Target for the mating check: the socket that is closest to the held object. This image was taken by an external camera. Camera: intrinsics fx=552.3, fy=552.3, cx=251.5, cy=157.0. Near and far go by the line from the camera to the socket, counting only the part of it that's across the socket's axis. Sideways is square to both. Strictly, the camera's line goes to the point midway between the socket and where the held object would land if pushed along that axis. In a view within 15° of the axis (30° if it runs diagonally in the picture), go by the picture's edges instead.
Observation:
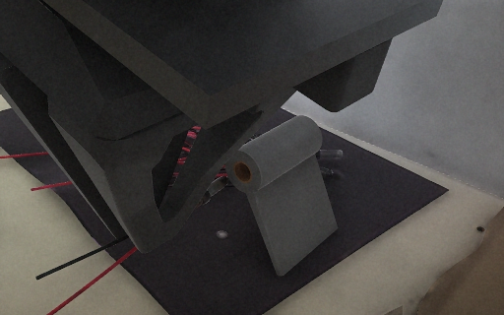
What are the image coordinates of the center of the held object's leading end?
(226, 179)
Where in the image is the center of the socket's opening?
(242, 172)
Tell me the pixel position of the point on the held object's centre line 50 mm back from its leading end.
(119, 253)
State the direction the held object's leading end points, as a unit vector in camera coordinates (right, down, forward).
[0.63, -0.44, 0.64]
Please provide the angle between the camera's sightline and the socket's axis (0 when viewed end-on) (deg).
48 degrees
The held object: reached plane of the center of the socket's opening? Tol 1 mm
yes
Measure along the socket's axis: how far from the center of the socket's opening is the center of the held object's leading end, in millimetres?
0 mm
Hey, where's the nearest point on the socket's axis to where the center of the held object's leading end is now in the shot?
(241, 172)
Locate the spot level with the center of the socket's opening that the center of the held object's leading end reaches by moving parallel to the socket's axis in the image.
(226, 178)
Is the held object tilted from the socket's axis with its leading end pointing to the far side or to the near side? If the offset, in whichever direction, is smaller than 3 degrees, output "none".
near side
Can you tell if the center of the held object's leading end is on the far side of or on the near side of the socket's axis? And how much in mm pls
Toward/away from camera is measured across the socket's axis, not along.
far side, 9 mm
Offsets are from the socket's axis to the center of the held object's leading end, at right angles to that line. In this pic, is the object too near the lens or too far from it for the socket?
Too far
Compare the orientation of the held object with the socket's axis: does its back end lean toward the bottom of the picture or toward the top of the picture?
down
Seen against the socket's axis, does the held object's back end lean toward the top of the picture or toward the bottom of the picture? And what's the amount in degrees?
down, 4 degrees
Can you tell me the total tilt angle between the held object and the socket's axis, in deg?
5 degrees
